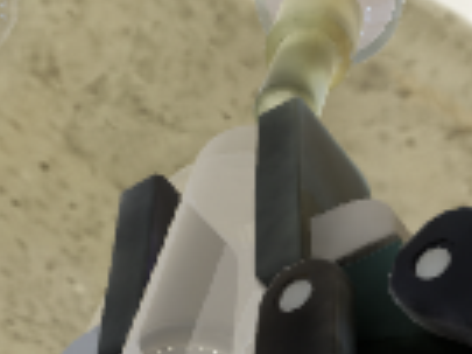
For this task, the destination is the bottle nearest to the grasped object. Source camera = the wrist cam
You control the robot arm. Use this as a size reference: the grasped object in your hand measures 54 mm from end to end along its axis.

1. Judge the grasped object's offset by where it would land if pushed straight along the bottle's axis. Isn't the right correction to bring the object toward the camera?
No
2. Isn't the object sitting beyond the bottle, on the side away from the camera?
No
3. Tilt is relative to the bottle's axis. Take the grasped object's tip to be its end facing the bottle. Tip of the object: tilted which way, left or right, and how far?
2° to the left
